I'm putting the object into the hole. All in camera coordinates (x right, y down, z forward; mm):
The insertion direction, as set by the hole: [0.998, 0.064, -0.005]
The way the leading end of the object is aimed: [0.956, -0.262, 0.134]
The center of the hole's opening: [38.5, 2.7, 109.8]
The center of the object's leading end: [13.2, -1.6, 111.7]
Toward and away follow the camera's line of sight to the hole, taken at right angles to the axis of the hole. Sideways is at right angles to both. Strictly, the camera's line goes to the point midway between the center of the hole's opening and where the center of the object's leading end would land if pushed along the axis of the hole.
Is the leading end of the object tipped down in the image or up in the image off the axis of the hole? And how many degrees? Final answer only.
19° up

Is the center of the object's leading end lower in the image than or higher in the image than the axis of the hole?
higher

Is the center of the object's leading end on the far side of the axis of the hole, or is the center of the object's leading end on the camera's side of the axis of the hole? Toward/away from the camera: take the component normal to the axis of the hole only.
far side

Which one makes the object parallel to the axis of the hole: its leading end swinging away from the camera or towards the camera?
towards
